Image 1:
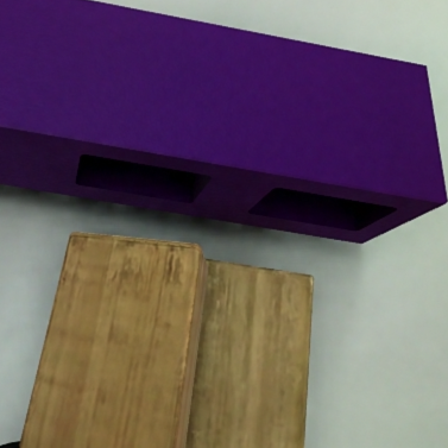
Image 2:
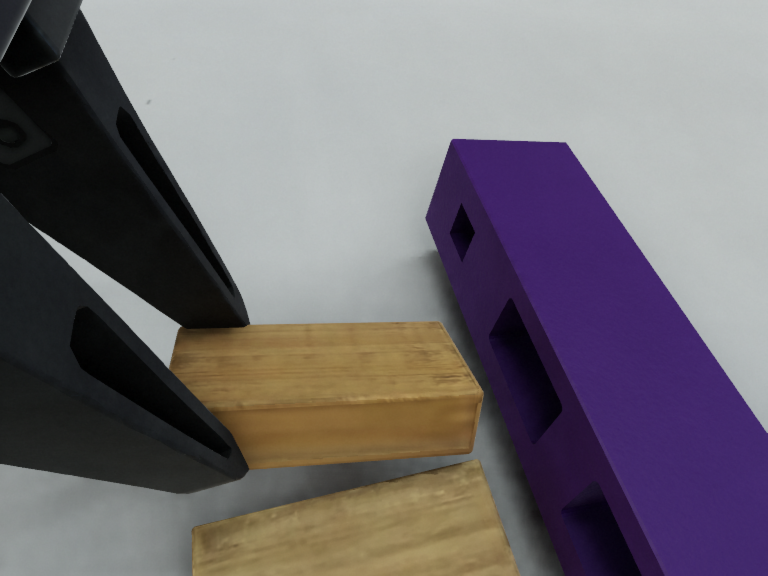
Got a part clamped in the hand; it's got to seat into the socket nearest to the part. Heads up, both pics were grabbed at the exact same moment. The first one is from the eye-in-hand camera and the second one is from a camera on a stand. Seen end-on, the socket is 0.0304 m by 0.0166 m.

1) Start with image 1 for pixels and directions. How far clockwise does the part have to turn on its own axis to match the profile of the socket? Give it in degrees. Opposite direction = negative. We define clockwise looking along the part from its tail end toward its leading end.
+24
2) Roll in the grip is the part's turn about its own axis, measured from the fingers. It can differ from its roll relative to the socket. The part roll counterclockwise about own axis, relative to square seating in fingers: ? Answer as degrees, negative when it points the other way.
+24
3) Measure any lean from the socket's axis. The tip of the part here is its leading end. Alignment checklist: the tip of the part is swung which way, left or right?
right
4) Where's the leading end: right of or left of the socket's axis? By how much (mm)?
Right, 1.6 mm
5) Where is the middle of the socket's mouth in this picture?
[140, 180]
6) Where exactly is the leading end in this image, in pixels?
[140, 247]
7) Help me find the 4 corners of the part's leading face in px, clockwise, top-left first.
[69, 229], [202, 242], [209, 266], [90, 252]
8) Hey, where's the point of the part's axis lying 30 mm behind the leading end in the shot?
[115, 385]
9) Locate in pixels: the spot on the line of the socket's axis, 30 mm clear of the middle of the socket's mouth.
[127, 304]
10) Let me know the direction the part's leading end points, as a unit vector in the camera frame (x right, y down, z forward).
[0.20, -0.91, 0.35]
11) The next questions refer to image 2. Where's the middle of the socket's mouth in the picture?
[521, 369]
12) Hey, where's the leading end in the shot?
[456, 382]
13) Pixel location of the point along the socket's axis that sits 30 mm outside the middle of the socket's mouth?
[398, 381]
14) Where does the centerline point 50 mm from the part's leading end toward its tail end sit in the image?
[221, 392]
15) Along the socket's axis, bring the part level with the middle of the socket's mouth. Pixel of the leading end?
[523, 375]
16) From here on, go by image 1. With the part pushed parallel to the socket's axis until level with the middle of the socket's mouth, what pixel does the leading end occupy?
[146, 182]
